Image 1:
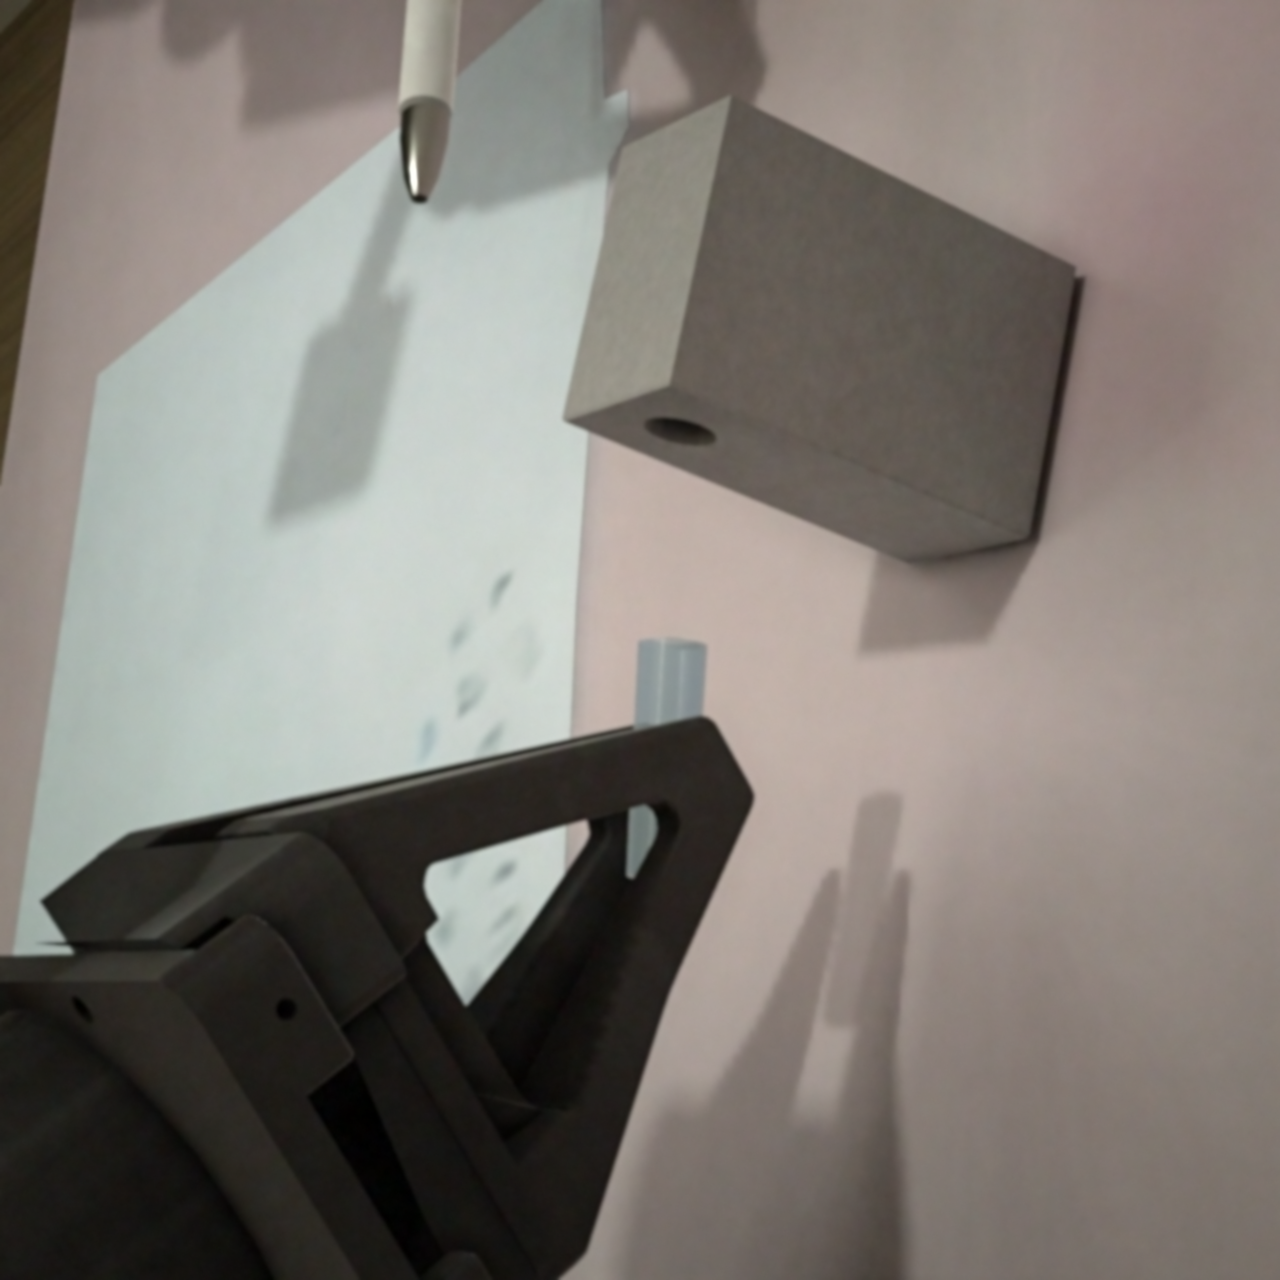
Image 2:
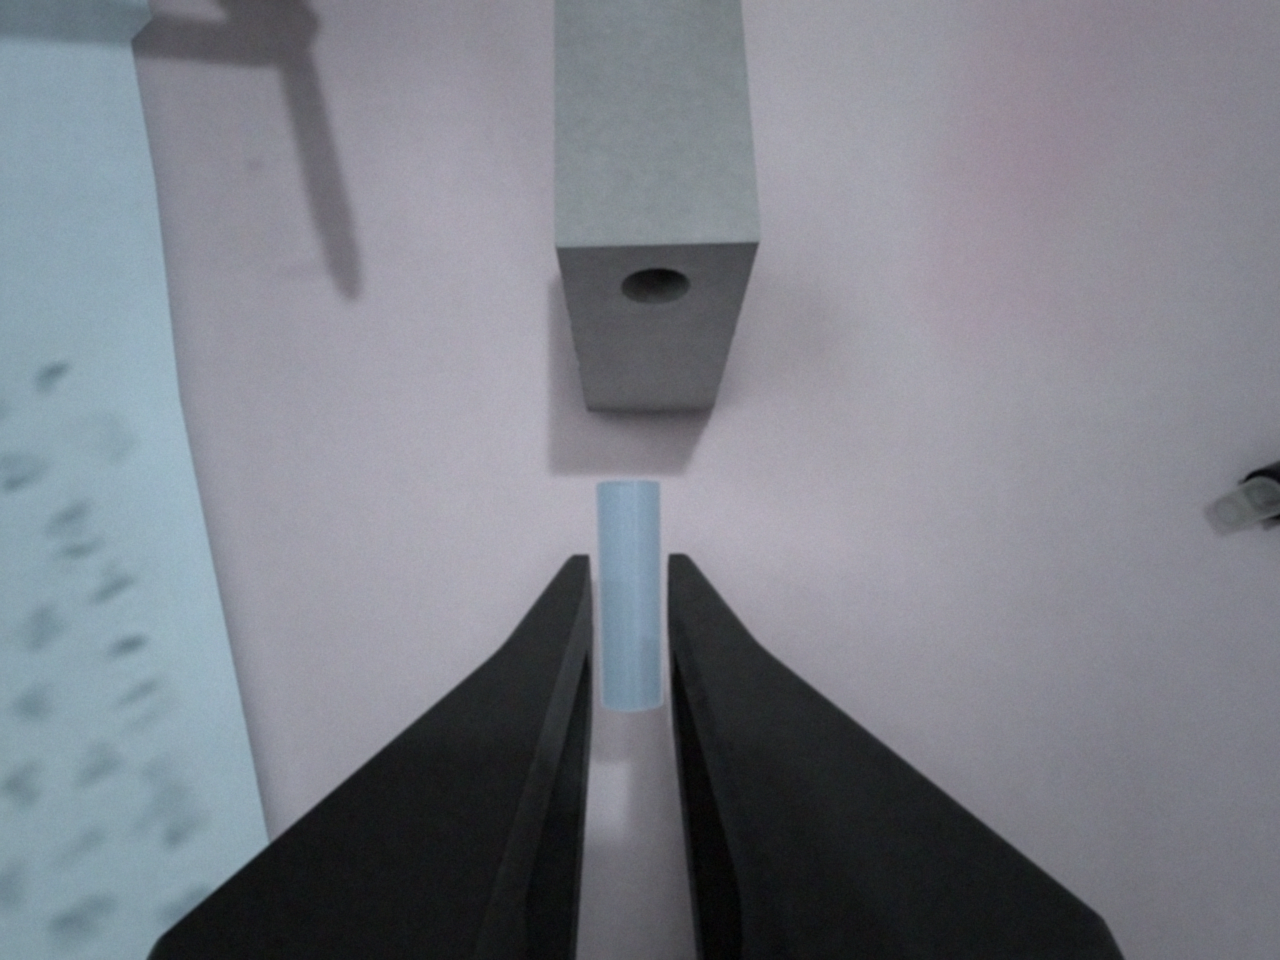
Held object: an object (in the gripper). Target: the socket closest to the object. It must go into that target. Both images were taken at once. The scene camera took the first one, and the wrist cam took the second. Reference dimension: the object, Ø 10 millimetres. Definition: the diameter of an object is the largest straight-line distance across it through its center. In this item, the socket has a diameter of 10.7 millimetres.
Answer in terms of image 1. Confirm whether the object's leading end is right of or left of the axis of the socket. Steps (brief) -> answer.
Leading end at (673, 640), socket at (680, 431)
Gap along the axis ≈ 27.6 mm
Pushed straight in, it lands at (710, 458)
Its miss has a component of 35.8 px right
Scale that way ≈ 7.03 px/mm
Offset = 35.8 / 7.03 = 5.1 mm
=> Right
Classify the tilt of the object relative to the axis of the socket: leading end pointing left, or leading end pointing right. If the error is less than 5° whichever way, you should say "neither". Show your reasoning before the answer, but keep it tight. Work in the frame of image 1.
Leading end at (673, 640)
10 mm back along its center line: (669, 710)
If it were straight, that would be at (658, 707)
The difference has a component of 10.6 px right
At about 7.11 px/mm, that's 10.6 / 7.11 = 1.5 mm
Its tail end leans asin(1.5 / 10) = 9° that way, so its leading end points left
=> Left
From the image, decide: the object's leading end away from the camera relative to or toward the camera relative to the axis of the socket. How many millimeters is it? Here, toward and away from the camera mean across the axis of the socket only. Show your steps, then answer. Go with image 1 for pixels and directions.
Image 1: leading end at (673, 640), socket at (680, 431)
Image 2: leading end at (627, 479), socket at (655, 287)
Let g be the gap along the axis, d the offset away from image 1's camera, and s the offset to the right in image 1
s ≈ 5.1 mm
In image 1 it looks 29.0 mm out along the axis: 0.94 g + 0.33 d = 29.0
In image 2 it looks -5.4 mm across the axis (right is positive): -0.88 d + 0.47 s = -5.4
Solving: g = 27.7 mm, d = 8.9 mm
=> Away, 8.9 mm
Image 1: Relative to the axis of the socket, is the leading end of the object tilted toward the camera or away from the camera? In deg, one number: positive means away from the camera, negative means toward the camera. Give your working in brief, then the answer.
Leading end at (673, 640)
10 mm back along its center line: (669, 710)
If it were straight, that would be at (658, 707)
The difference has a component of 1.7 px away from the camera
At about 1.67 px/mm, that's 1.7 / 1.67 = 1.0 mm
Its tail end leans asin(1.0 / 10) = 6° that way, so its leading end points toward the camera
=> -6
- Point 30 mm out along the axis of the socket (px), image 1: (637, 632)
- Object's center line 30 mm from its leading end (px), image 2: (631, 679)
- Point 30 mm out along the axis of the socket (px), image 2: (663, 478)
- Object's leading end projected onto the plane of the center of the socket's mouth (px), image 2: (623, 316)
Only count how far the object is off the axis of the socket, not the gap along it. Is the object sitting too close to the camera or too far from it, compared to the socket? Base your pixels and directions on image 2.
Too far
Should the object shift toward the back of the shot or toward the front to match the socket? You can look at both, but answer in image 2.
Toward the front
